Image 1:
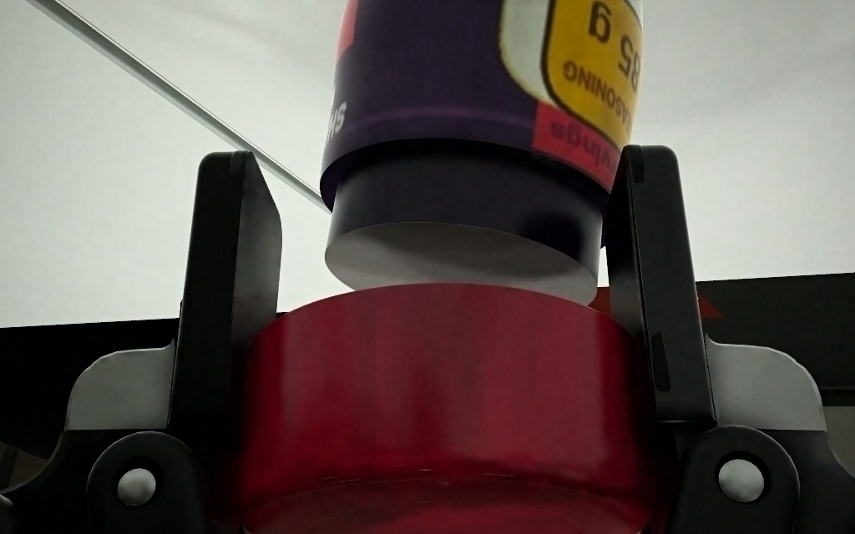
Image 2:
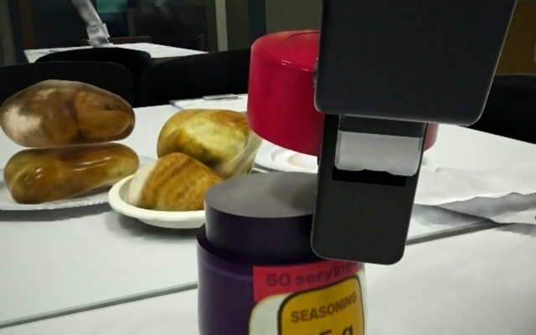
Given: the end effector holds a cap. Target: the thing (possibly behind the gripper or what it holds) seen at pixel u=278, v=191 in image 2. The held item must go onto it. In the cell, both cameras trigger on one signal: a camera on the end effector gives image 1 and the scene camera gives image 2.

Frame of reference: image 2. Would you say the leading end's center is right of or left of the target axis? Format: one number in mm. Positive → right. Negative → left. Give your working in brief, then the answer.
Leading end at (340, 124), target at (278, 191)
Gap along the axis ≈ 19.0 mm
Pushed straight on, it lands at (340, 191)
Its miss has a component of 62.3 px right
Scale that way ≈ 3.58 px/mm
Offset = 62.3 / 3.58 = 17.4 mm
Answer: 17.4
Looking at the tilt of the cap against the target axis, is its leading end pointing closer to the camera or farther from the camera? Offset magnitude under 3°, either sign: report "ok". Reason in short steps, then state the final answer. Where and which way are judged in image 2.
If it were straight, the cap would be seen about 79° from end-on
It's seen about 71° from end-on
Its back end leans 79 - 71 = 8° closer to the camera, so its leading end points farther from the camera
Answer: farther
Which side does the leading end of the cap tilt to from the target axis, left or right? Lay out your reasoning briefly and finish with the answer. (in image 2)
Leading end at (340, 124)
10 mm back along its center line: (344, 88)
If it were straight, that would be at (339, 87)
The difference has a component of 4.3 px right
At about 3.83 px/mm, that's 4.3 / 3.83 = 1.1 mm
Its back end leans asin(1.1 / 10) = 6° that way, so its leading end points left
Answer: left
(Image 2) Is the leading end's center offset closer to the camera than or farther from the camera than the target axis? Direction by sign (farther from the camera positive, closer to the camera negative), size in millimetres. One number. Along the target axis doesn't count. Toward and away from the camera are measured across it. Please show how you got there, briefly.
Image 2: leading end at (340, 124), target at (278, 191)
Image 1: leading end at (442, 369), target at (459, 279)
Let g be the gap along the axis, d the offset away from image 2's camera, and s the offset to the right in image 2
s ≈ 17.4 mm
In image 2 it looks 17.4 mm out along the axis: 0.95 g + 0.3 d - 0.02 s = 17.4
In image 1 it looks -0.5 mm across the axis (right is positive): -0.99 d - 0.11 s = -0.5
Solving: g = 19.1 mm, d = -1.4 mm
Answer: -1.4
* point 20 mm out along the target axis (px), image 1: (442, 405)
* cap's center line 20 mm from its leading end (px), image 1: (443, 524)
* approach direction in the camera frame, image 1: [0.14, -0.93, 0.35]
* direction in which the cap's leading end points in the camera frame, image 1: [0.00, -0.88, 0.47]
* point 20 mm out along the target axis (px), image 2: (275, 121)
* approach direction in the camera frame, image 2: [0.04, 0.96, 0.26]
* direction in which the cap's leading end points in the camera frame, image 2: [-0.06, 0.91, 0.40]
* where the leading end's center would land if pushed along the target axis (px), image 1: (461, 235)
